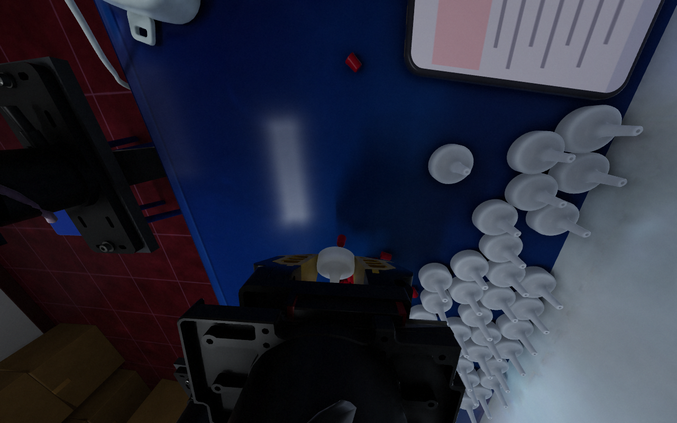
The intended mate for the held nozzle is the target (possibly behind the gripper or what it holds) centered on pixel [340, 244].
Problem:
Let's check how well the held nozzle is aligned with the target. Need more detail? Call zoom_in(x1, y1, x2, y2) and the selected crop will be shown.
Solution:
zoom_in(270, 210, 370, 310)
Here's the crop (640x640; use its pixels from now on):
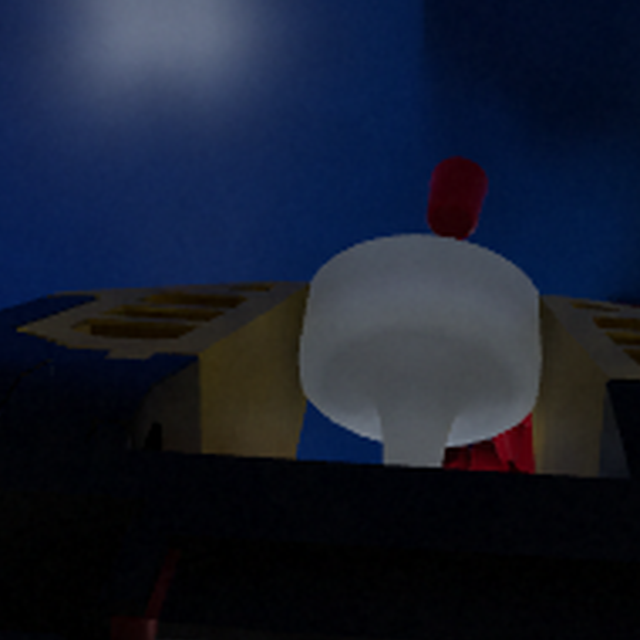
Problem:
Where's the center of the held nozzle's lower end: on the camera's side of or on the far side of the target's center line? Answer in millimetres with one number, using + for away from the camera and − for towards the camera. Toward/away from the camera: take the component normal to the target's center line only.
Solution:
9.6
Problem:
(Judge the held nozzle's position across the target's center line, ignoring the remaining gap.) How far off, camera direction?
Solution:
9.6 mm too far from the camera.
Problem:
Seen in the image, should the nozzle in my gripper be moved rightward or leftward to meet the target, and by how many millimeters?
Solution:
Rightward, 0.8 mm
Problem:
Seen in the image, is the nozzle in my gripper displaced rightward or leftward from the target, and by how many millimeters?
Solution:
Leftward, 0.8 mm
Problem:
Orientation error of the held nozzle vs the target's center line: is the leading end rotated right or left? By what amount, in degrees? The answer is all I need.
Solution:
7° left
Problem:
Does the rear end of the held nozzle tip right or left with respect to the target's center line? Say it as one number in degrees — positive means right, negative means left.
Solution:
7
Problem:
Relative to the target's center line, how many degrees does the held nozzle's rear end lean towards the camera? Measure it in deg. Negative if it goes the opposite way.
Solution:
-16
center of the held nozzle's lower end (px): (424, 311)
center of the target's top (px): (450, 222)
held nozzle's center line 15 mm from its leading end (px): (416, 411)
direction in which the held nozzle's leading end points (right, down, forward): [0.06, -0.65, 0.76]
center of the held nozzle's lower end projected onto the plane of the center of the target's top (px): (432, 277)
